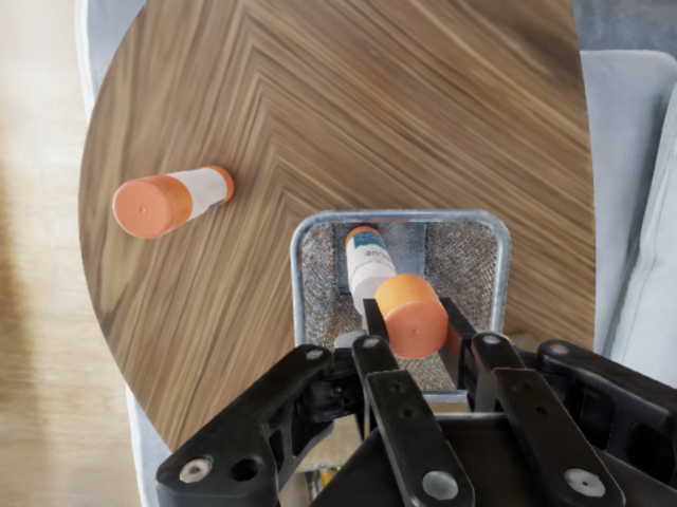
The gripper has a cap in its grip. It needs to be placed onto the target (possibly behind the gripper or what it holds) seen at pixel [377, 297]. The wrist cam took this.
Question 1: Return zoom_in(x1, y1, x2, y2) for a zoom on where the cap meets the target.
zoom_in(300, 220, 440, 360)
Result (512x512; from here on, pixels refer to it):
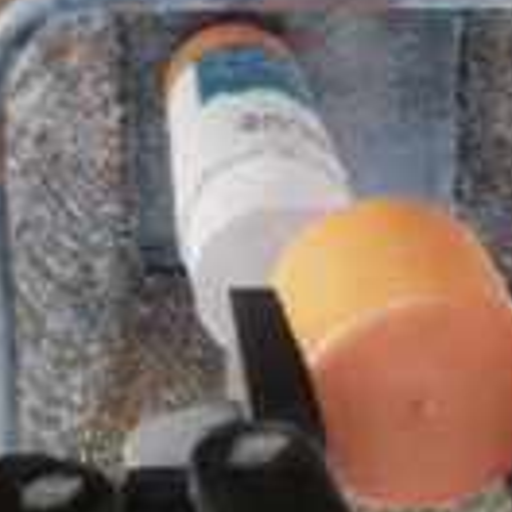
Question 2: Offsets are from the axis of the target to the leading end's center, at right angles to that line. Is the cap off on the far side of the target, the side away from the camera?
No
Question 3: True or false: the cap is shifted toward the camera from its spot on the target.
True
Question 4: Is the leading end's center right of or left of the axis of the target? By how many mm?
right, 11.2 mm
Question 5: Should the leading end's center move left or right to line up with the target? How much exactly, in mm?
left, 11.2 mm
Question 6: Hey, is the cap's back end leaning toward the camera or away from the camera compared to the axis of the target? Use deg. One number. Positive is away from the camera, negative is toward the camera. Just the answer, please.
4
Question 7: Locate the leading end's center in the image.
(380, 299)
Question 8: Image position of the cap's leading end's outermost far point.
(410, 390)
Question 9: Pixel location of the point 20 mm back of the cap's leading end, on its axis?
(415, 385)
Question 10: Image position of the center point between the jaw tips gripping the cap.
(384, 361)
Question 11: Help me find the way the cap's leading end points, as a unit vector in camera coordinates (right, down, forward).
[-0.03, -0.35, 0.94]
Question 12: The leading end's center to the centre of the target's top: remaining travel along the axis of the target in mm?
15.0 mm
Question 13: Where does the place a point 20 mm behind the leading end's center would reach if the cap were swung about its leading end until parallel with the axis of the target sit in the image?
(412, 374)
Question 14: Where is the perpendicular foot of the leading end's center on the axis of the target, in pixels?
(295, 333)
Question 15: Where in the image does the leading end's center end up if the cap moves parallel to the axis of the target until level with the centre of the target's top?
(360, 252)
